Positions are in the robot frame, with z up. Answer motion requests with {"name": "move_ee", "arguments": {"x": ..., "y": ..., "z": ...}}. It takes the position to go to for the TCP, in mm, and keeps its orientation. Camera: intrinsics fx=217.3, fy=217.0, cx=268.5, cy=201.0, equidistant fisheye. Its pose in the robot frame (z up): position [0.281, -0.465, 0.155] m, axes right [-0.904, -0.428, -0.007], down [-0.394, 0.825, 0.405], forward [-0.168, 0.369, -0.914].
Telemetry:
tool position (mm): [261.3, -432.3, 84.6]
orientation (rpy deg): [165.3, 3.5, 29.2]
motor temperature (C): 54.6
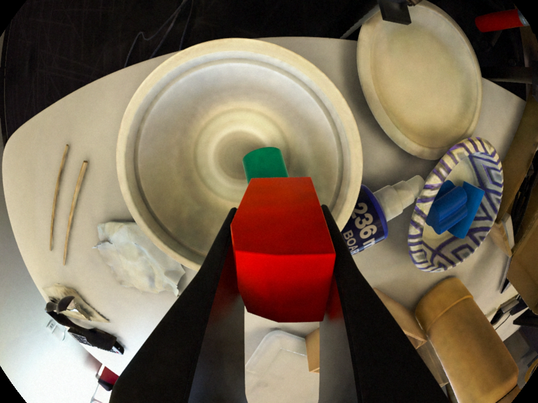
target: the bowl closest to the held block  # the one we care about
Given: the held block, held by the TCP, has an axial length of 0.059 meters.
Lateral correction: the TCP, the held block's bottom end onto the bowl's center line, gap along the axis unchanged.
{"name": "move_ee", "arguments": {"x": 291.9, "y": -427.6, "z": 84.6}}
